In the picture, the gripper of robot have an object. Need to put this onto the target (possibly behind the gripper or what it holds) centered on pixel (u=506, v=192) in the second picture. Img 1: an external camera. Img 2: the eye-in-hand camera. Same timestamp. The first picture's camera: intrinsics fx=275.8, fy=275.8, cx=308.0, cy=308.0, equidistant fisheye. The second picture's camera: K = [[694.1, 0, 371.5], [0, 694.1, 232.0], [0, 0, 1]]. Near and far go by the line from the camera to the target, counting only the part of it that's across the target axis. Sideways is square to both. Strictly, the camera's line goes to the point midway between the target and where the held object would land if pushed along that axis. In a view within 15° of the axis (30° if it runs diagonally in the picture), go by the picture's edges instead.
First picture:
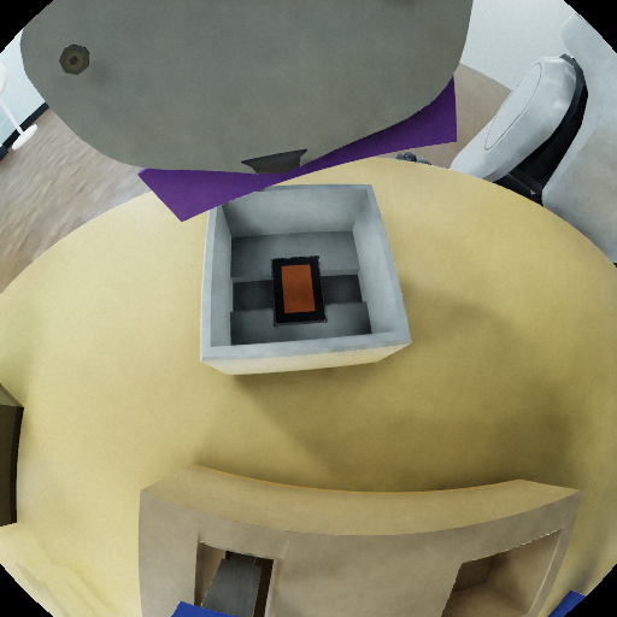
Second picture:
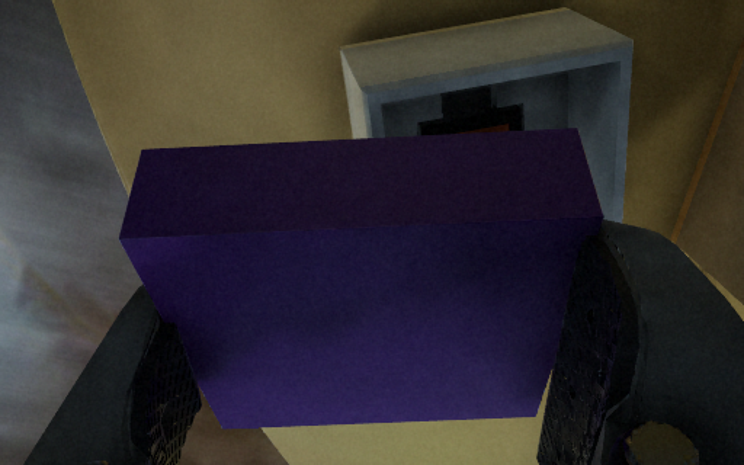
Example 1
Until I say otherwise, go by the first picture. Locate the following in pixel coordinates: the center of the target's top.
(299, 253)

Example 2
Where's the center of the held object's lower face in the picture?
(302, 118)

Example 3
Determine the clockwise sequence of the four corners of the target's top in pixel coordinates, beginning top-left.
(209, 190), (372, 182), (414, 341), (198, 360)

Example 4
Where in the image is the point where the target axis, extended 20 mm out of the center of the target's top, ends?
(302, 208)

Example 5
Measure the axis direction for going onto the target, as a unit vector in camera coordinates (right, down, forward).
[-0.06, 0.33, 0.94]

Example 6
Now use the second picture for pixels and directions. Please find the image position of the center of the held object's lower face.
(368, 264)

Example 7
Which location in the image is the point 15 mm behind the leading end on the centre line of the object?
(370, 334)

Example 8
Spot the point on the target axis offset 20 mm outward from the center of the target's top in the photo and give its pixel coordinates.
(540, 235)

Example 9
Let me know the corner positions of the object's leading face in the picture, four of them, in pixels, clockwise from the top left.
(140, 147), (578, 126), (523, 343), (230, 355)

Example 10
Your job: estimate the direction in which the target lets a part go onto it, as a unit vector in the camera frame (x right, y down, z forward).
[-0.17, -0.48, 0.86]

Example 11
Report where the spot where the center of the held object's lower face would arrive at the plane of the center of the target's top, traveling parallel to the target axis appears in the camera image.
(351, 210)

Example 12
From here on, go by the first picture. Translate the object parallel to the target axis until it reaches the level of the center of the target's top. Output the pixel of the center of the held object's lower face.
(300, 171)

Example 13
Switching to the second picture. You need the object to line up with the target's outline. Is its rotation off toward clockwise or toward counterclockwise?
It's off toward clockwise.

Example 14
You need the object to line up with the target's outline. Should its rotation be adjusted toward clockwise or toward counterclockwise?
It should be adjusted toward counterclockwise.

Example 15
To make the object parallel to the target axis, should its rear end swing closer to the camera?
Yes

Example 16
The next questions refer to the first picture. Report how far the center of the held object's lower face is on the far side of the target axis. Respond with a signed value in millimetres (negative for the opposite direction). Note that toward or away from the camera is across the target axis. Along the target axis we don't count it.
34.8

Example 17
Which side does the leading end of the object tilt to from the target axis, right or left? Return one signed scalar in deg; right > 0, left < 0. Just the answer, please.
22.9

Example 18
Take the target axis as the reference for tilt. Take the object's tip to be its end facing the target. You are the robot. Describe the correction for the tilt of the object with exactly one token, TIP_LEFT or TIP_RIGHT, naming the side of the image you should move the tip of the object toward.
TIP_LEFT

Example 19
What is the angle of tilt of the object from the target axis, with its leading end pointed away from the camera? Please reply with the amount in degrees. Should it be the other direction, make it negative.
-8.5
